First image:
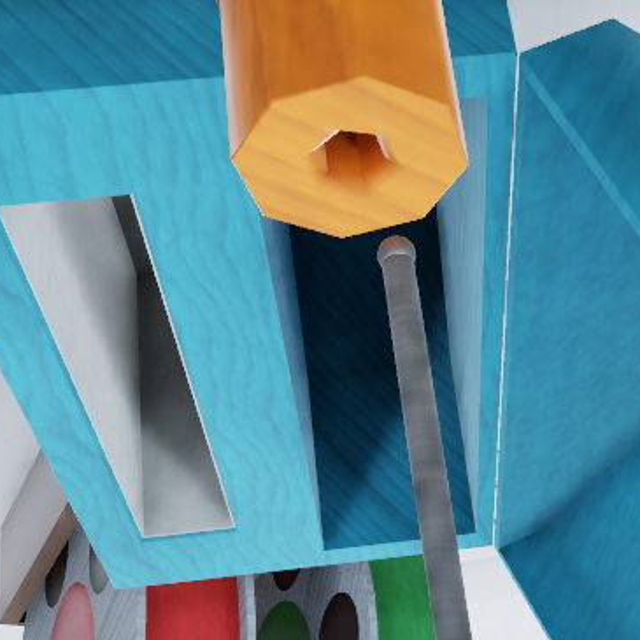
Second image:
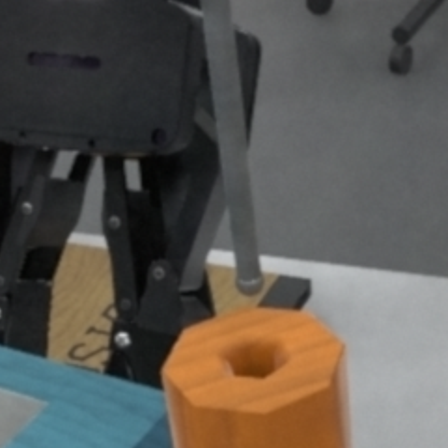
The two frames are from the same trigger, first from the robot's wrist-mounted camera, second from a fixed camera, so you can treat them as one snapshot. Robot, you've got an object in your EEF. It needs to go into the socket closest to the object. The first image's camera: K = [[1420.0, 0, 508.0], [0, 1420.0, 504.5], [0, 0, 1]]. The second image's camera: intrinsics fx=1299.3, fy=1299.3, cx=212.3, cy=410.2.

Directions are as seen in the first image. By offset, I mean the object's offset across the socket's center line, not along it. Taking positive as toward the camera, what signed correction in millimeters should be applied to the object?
-2.6 mm
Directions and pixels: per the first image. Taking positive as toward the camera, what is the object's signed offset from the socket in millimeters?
+2.6 mm
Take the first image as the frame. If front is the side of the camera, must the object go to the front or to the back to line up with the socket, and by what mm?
To the back, 2.6 mm.
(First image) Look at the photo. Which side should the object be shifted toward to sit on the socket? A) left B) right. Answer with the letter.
A
